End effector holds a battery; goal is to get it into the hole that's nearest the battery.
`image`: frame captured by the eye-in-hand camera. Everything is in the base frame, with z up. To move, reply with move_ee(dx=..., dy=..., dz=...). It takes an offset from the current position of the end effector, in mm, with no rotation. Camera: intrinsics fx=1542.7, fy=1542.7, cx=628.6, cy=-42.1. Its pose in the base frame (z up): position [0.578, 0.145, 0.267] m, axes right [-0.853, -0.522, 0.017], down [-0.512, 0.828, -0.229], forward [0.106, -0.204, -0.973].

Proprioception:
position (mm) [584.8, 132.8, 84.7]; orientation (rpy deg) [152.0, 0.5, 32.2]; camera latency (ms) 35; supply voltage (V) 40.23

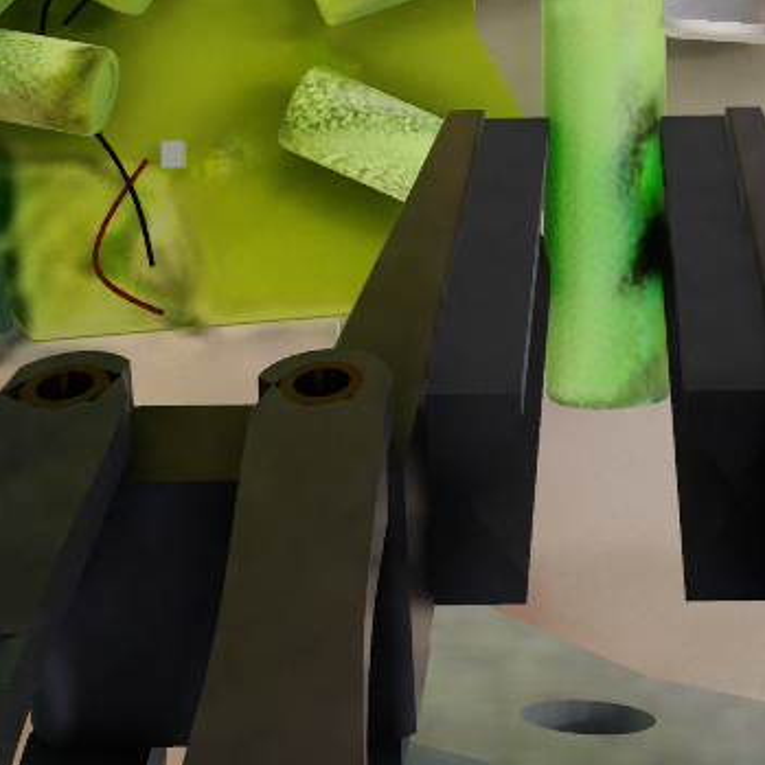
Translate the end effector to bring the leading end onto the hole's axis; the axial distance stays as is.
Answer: move_ee(dx=0.2, dy=0.1, dz=0.2)
